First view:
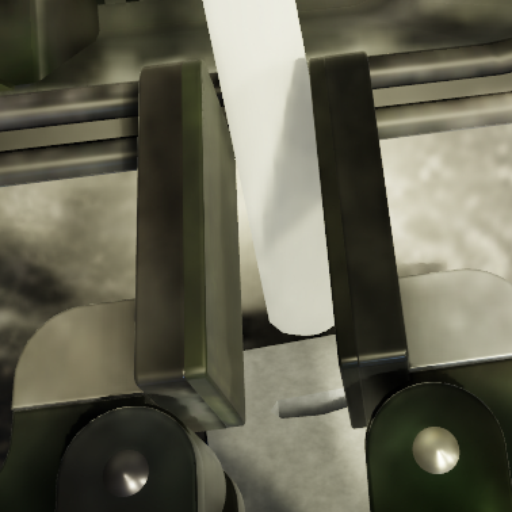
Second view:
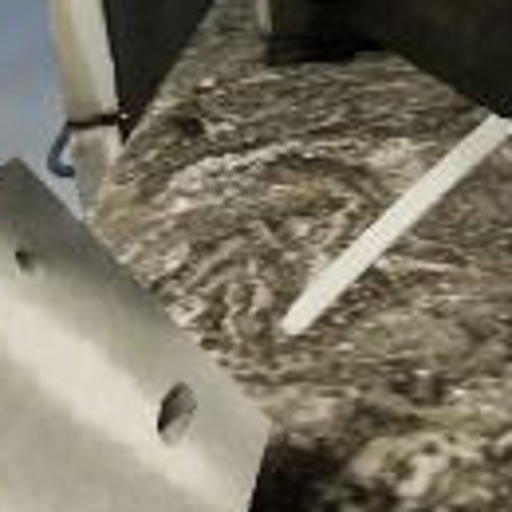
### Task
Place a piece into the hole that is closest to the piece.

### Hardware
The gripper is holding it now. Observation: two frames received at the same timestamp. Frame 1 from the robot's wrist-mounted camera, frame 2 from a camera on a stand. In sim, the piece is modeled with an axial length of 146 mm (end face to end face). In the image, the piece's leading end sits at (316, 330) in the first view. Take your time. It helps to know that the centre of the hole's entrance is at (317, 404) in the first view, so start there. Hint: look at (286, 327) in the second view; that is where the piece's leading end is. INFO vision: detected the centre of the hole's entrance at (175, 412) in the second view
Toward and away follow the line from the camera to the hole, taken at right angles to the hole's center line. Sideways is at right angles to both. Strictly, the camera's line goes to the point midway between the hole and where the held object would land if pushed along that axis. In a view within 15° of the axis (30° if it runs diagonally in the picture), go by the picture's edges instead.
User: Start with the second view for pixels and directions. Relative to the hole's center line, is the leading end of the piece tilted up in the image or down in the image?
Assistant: down

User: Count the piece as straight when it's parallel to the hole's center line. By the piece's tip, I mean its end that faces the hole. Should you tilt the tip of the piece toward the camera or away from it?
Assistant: away

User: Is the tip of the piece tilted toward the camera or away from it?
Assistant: toward

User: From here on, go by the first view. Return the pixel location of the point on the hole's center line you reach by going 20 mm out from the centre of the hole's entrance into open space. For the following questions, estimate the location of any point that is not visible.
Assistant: (313, 326)

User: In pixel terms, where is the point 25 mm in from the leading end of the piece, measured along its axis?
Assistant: (291, 229)

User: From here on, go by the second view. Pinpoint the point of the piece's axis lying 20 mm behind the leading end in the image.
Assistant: (404, 210)

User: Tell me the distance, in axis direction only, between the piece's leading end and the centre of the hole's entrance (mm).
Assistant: 19

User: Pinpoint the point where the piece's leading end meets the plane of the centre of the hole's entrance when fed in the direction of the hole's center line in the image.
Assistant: (174, 413)

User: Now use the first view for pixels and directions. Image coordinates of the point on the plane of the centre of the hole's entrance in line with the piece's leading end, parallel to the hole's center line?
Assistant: (319, 404)
